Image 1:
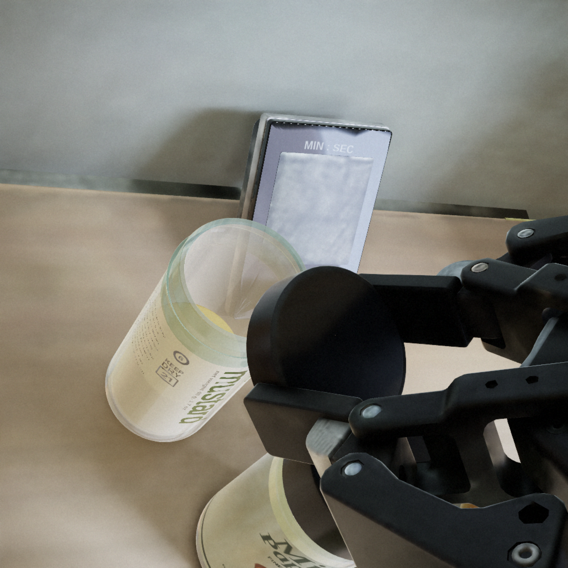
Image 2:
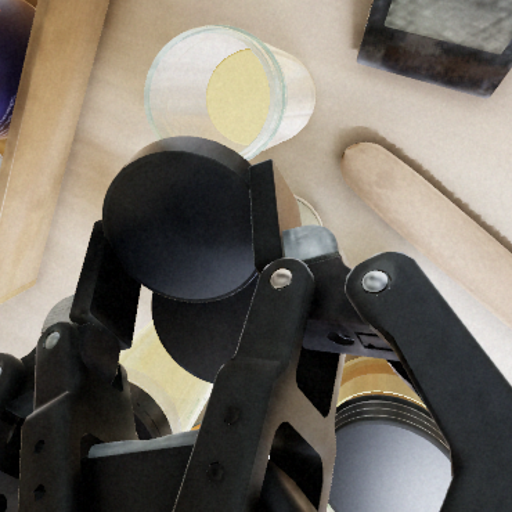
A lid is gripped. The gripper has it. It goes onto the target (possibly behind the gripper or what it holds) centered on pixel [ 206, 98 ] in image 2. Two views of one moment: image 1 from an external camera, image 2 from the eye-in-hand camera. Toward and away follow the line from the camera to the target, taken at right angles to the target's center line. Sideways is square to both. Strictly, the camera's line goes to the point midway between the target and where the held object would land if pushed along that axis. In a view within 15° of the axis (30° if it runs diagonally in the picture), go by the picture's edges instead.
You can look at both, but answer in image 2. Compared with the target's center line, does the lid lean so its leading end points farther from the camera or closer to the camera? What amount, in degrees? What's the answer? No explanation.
Farther, 1 deg
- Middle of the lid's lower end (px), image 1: [317, 356]
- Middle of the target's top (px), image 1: [247, 278]
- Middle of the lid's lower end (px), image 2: [191, 212]
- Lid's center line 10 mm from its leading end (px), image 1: [338, 350]
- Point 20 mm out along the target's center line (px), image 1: [270, 248]
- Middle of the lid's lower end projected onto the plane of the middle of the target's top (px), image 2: [206, 204]
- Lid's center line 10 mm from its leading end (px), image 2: [183, 228]
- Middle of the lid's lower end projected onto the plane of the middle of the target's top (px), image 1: [298, 374]
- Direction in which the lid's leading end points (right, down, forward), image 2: [0.25, -0.41, 0.88]

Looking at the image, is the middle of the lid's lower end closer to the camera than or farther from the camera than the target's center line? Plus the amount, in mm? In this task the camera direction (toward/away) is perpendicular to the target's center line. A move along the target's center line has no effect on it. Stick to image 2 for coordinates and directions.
Farther, 11.3 mm

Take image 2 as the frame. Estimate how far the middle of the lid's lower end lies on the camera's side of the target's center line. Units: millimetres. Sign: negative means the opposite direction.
-11.3

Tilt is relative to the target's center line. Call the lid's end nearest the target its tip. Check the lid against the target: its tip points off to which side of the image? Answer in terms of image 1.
Left
